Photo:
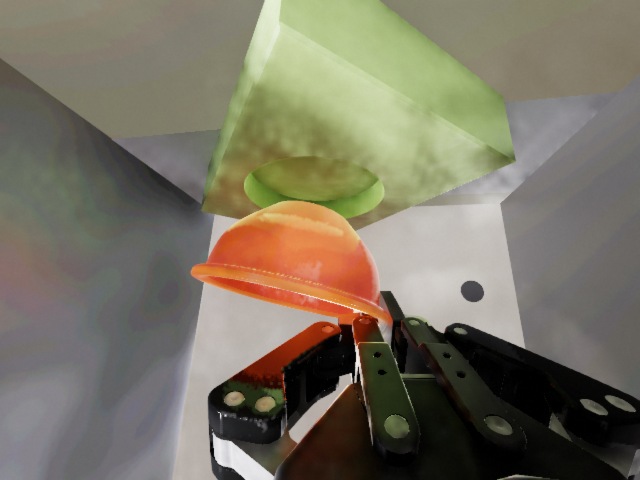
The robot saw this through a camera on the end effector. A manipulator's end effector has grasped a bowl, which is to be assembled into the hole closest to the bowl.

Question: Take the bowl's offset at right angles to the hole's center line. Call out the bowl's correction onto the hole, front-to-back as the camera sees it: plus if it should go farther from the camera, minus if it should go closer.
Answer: -15.0 mm
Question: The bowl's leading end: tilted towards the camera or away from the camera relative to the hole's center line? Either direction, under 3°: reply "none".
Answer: none
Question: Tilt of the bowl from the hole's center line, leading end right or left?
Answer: Right
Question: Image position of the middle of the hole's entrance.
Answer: (314, 196)
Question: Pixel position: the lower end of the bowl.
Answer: (310, 219)
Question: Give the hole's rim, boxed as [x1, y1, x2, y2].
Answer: [243, 156, 384, 220]
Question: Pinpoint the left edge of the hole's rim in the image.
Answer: (245, 192)
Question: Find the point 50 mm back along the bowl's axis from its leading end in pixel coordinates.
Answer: (290, 297)
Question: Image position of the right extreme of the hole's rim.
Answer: (381, 199)
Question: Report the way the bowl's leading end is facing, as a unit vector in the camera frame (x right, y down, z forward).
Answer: [0.22, -0.92, 0.32]
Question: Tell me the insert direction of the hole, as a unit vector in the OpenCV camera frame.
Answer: [0.04, -0.96, 0.29]
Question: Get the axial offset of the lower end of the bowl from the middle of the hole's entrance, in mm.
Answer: 8.8 mm
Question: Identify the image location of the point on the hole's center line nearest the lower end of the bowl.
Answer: (313, 210)
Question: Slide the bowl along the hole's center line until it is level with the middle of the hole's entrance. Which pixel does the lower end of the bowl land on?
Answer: (311, 206)
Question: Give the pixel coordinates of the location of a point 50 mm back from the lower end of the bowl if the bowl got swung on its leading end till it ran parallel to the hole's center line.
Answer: (306, 300)
